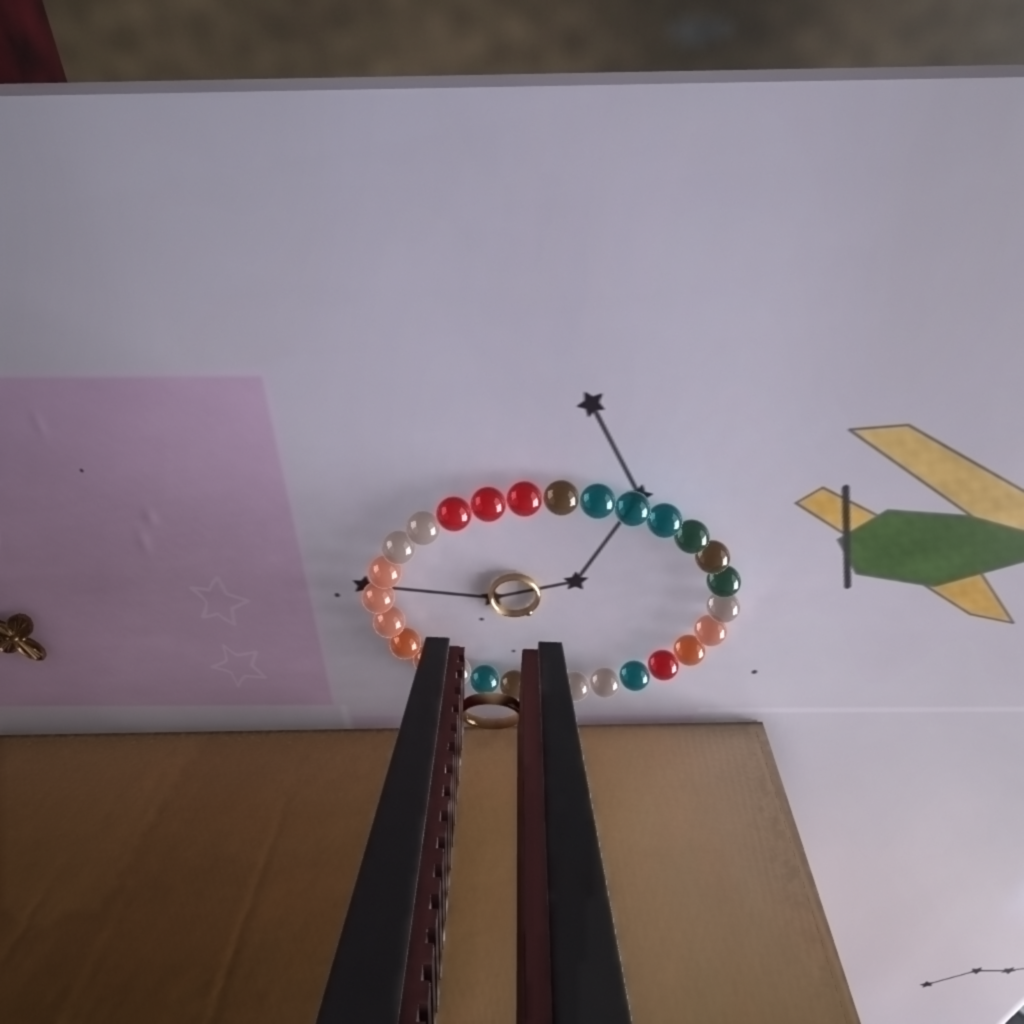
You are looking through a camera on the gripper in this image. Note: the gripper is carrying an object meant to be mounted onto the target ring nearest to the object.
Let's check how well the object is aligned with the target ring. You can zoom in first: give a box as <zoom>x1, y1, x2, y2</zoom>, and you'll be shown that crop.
<zoom>400, 510, 630, 740</zoom>
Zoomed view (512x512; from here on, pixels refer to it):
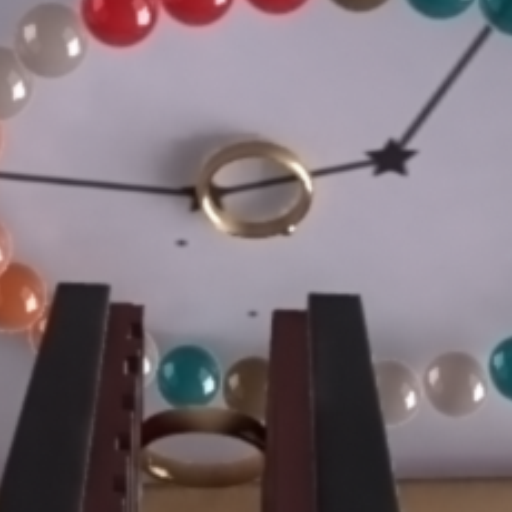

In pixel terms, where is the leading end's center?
[199, 436]

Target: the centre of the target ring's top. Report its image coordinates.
[257, 200]

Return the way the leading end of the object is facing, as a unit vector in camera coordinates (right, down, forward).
[0.02, -0.75, 0.66]

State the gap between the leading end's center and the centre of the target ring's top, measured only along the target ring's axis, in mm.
33

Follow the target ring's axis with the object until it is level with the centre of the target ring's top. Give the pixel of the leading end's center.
[207, 198]

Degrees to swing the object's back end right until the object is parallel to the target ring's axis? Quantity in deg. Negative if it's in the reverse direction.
1

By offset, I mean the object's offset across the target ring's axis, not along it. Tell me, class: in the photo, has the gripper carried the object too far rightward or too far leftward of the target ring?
It has carried it too far leftward.

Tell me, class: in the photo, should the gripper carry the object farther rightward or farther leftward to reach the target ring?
It should carry it farther rightward.

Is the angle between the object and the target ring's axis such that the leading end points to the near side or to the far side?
near side
